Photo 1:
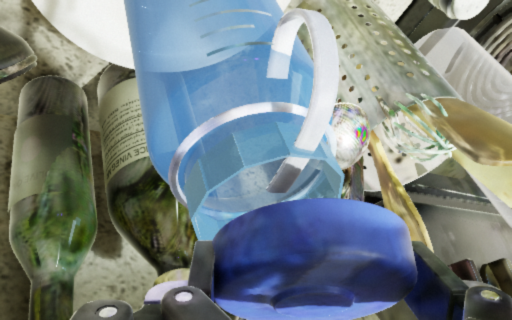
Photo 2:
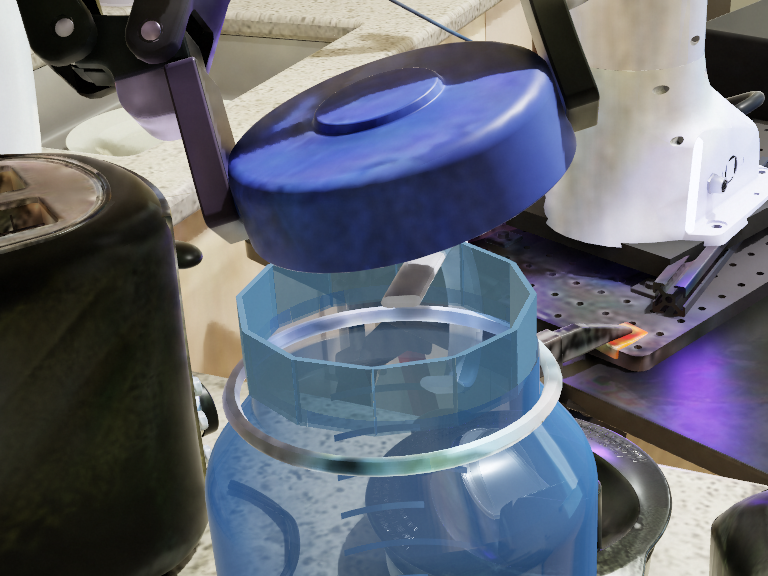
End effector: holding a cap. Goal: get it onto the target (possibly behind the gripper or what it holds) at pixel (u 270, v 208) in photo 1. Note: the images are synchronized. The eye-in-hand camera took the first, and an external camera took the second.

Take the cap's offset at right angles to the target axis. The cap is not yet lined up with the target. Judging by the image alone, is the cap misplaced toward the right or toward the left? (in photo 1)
Toward the right

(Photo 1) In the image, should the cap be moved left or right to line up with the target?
Left

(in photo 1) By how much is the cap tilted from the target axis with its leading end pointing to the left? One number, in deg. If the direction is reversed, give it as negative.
-16

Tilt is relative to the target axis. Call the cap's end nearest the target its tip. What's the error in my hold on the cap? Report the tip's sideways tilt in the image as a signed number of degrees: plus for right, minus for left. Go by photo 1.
16°

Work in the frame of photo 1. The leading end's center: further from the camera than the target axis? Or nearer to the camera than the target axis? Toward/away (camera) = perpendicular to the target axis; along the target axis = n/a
Nearer

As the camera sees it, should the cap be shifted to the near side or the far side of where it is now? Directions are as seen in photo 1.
the far side
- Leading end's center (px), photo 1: (309, 244)
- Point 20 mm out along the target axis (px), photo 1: (285, 250)
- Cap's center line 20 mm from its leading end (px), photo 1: (314, 297)
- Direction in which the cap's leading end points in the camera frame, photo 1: [-0.02, -0.80, 0.60]
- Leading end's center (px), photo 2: (412, 188)
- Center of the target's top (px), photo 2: (383, 295)
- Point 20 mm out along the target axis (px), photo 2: (379, 212)
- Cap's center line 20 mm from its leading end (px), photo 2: (384, 106)
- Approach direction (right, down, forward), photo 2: [0.05, 0.90, 0.44]
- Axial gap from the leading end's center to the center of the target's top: 22.8 mm
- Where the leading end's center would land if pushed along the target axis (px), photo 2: (416, 282)
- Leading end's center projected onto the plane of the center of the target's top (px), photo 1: (289, 197)
